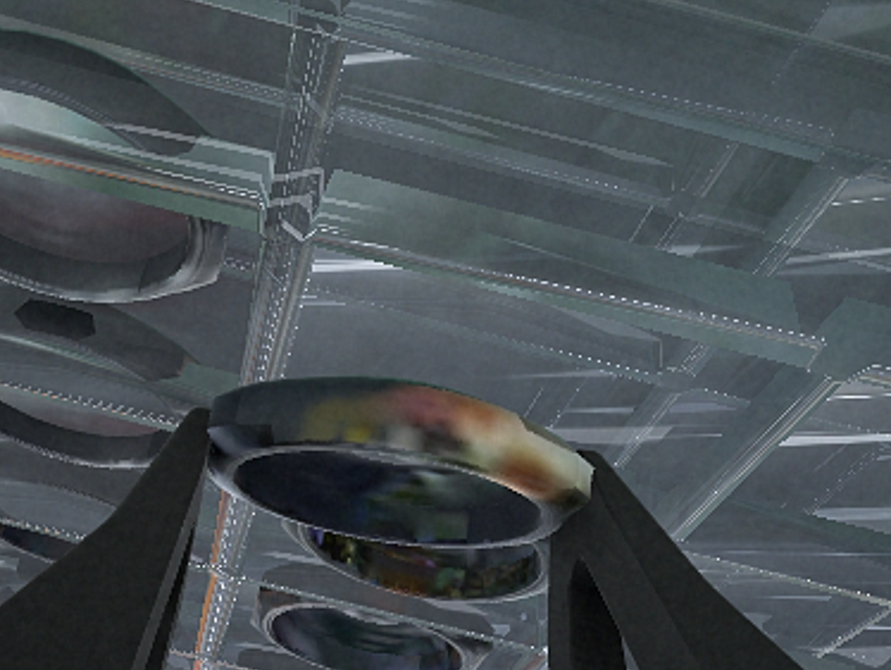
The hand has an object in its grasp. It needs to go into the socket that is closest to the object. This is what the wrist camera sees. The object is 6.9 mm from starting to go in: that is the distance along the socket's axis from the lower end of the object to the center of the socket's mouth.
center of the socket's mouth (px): (500, 406)
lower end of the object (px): (397, 423)
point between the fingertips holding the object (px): (389, 461)
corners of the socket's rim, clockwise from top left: (300, 238), (810, 368), (654, 535), (261, 435)
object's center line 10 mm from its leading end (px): (387, 493)
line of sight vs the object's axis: 72°
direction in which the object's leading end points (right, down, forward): [0.14, -0.89, 0.44]
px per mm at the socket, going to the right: 7.1
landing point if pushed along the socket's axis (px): (405, 380)

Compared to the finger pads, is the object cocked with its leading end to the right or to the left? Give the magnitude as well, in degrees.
right, 1°

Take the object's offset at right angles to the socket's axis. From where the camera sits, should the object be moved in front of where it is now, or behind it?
behind

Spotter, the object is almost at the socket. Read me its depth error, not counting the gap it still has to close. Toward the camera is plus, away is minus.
+2 mm

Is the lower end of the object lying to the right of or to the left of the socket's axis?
left

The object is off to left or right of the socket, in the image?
Left

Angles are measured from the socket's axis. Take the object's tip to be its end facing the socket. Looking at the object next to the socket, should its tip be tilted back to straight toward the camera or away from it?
Its tip should be tilted back away from the camera.

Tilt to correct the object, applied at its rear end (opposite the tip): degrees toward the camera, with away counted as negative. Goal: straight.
10°
